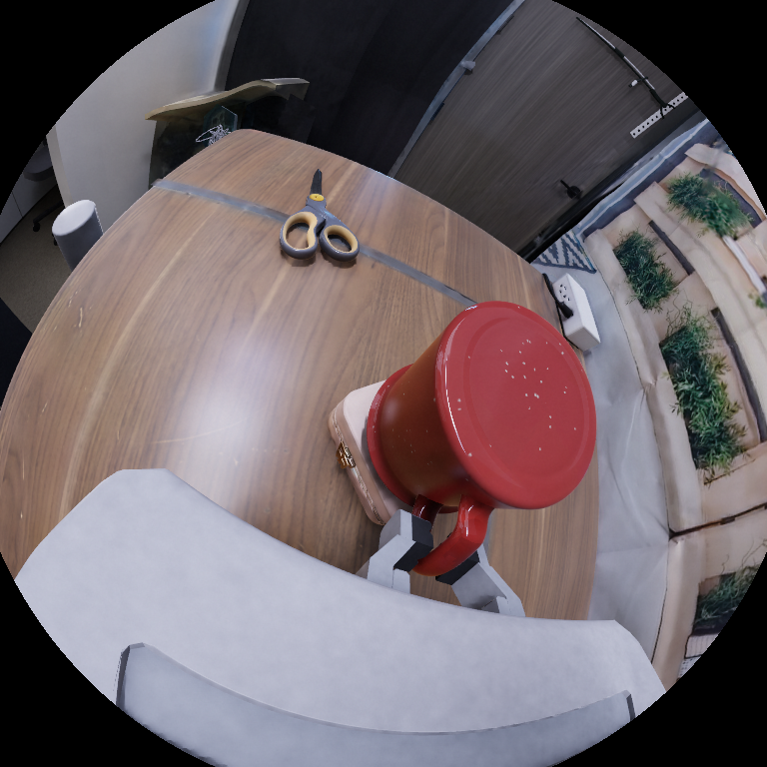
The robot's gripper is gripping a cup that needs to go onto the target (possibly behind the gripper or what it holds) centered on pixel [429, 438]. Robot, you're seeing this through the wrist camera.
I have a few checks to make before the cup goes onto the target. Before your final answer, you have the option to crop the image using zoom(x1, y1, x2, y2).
zoom(290, 200, 680, 590)
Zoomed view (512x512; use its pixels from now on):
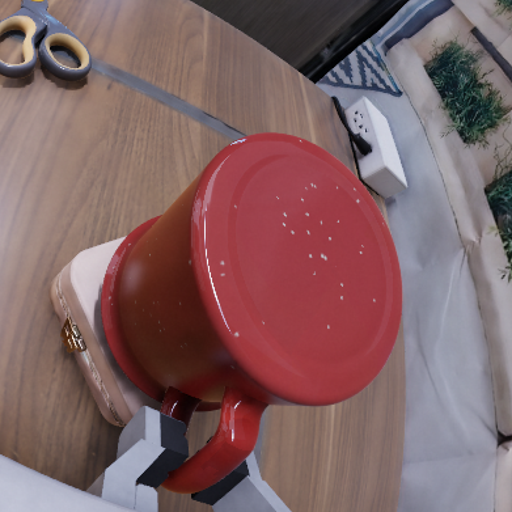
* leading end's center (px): [201, 308]
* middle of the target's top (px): [183, 313]
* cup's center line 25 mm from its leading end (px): [229, 296]
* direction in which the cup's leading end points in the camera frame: [-0.26, 0.33, 0.91]
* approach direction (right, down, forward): [-0.42, 0.34, 0.84]
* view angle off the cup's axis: 28 deg
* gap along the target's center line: 27 mm
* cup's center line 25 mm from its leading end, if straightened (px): [237, 295]
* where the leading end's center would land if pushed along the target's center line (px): [170, 318]
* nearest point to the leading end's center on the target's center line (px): [215, 302]

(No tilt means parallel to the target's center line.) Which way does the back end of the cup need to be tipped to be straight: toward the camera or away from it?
The back end needs to be tipped away from the camera.

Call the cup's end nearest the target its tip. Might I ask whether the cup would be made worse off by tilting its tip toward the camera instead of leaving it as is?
No

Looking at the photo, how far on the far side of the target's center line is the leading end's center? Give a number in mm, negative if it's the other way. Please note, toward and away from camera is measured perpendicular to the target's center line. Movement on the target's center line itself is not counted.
-9

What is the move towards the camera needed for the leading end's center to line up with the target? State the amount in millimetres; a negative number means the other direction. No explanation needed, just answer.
-9
